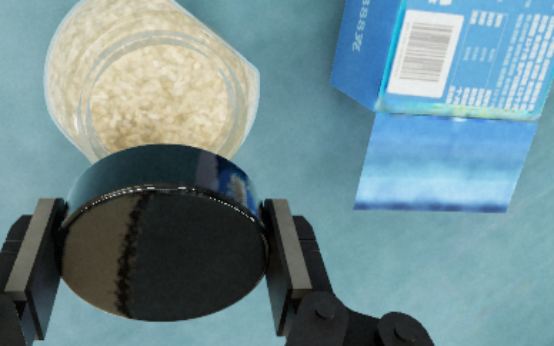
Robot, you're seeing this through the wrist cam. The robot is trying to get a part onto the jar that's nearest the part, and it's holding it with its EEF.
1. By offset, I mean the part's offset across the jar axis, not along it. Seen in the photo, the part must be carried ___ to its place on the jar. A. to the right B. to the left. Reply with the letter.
A
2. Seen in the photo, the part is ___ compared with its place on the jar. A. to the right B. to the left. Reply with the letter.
B
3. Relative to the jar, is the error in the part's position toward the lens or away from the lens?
Away from the lens
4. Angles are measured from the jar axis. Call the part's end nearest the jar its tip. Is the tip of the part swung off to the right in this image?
Yes.
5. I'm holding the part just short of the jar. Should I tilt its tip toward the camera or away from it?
Away from the camera.
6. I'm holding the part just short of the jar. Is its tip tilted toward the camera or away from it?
Toward the camera.
